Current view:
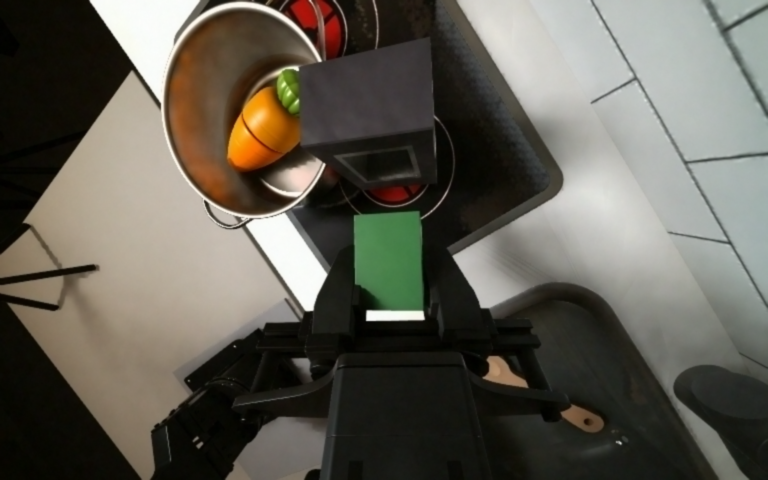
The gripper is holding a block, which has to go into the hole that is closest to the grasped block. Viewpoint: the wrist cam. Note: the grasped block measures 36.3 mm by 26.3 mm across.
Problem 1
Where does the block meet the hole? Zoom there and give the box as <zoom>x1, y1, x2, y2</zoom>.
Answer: <zoom>280, 100, 500, 320</zoom>
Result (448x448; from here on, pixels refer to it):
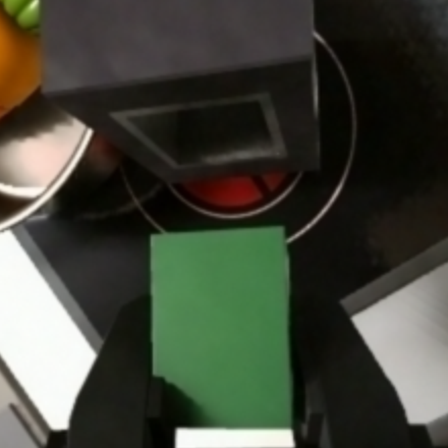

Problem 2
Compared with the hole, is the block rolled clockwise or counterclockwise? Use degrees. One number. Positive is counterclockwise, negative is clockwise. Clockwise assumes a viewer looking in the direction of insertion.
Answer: -3

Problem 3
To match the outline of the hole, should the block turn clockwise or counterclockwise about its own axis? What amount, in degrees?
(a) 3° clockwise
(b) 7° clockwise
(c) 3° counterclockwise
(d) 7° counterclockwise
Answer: c
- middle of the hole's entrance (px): (211, 138)
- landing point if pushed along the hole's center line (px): (225, 137)
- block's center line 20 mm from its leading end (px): (231, 334)
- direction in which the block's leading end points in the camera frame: [-0.02, -0.99, 0.11]

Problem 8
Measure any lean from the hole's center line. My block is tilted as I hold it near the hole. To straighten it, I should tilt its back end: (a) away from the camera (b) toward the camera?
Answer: a

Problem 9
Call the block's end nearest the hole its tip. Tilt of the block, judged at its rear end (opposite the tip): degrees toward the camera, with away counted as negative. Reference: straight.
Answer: 5°
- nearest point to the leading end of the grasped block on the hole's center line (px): (215, 247)
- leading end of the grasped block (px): (229, 246)
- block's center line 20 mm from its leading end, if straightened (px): (232, 333)

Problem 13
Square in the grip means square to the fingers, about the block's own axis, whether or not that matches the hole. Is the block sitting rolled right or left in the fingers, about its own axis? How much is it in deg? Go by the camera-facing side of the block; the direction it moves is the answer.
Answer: 8° left
